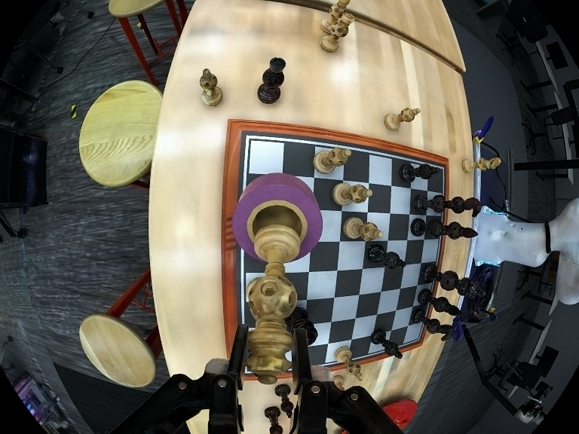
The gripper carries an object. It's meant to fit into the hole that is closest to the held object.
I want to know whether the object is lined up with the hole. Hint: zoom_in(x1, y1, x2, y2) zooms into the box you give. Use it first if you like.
zoom_in(110, 154, 390, 434)
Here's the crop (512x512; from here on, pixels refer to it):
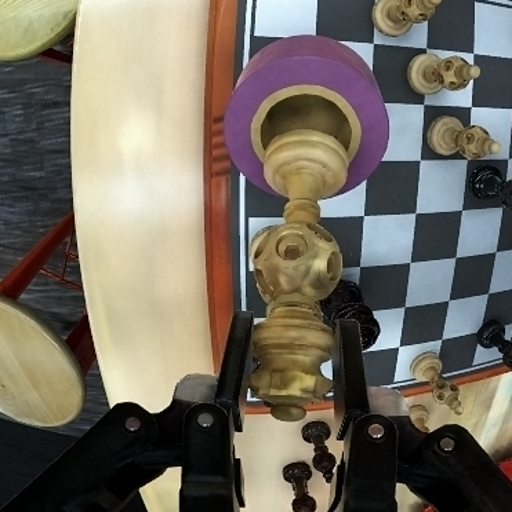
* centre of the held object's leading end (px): (306, 159)
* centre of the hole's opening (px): (306, 136)
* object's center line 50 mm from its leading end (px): (301, 262)
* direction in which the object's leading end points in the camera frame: [0.00, -0.67, 0.74]
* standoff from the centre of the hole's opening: 10.2 mm
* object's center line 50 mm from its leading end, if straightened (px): (304, 241)
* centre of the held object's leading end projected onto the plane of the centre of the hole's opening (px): (306, 147)
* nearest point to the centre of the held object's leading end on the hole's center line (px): (305, 148)
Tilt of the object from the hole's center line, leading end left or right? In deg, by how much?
right, 1°
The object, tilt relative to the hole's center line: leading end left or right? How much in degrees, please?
right, 1°
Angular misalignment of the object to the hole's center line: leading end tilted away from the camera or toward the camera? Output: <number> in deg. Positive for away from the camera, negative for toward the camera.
-15
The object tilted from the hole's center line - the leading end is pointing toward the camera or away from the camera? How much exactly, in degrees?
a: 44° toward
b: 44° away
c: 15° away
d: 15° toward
d
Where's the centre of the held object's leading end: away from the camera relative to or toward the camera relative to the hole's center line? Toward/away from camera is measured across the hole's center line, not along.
away
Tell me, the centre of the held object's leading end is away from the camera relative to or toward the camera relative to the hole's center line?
away
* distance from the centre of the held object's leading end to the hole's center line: 5.5 mm
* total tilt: 15°
